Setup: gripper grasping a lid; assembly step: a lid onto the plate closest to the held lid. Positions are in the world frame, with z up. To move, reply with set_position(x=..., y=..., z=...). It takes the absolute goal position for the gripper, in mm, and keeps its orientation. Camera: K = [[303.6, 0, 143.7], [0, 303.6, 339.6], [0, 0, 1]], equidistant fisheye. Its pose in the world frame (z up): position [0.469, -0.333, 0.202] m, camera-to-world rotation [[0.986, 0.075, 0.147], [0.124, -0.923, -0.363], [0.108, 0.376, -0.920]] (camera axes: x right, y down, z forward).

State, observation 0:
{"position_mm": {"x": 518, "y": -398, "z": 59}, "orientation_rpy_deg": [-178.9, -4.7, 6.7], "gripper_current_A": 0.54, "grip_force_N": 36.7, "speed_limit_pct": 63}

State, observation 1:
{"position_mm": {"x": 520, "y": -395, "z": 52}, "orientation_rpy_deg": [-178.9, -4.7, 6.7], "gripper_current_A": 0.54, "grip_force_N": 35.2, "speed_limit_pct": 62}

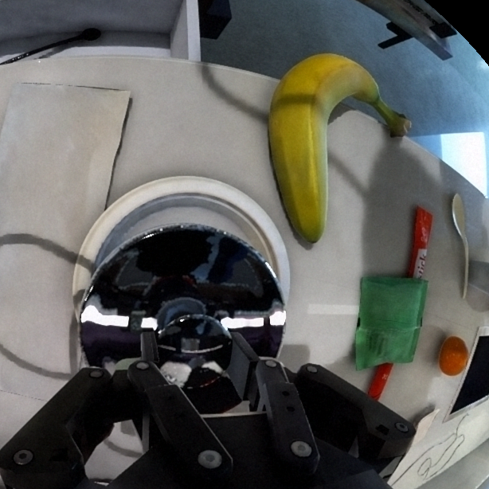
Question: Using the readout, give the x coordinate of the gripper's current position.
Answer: 520
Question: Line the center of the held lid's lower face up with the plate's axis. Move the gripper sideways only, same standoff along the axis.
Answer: set_position(x=524, y=-374, z=52)
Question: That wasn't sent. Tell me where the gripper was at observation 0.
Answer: {"x": 518, "y": -398, "z": 59}
